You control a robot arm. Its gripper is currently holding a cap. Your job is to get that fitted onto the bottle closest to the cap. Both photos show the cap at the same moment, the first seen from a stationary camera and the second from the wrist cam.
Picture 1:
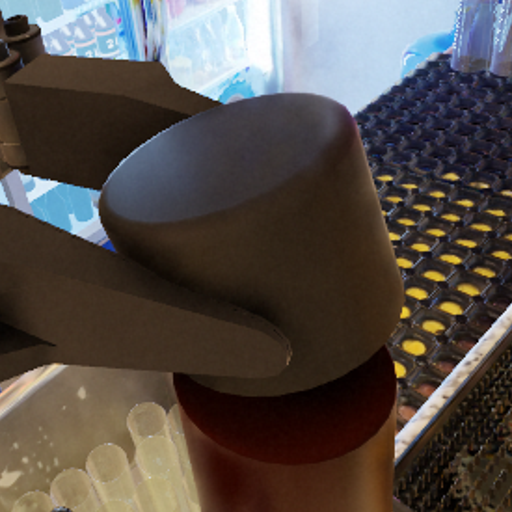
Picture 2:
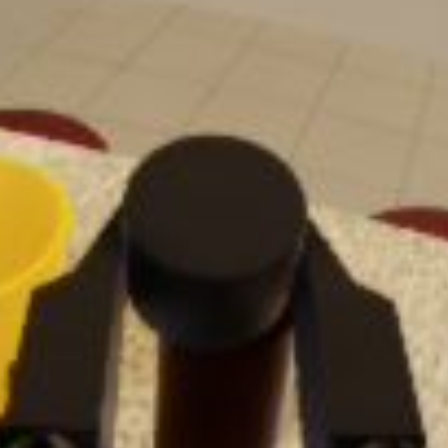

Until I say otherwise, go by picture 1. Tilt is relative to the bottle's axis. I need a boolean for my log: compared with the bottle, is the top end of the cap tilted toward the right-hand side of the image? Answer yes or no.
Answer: no
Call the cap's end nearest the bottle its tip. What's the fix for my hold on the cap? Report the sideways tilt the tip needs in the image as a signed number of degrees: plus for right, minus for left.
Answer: -13°
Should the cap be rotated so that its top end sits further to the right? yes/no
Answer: yes
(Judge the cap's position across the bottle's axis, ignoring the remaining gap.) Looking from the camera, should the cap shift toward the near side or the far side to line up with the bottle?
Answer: Near side
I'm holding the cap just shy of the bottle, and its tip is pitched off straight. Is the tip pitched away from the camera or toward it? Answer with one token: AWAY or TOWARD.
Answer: TOWARD
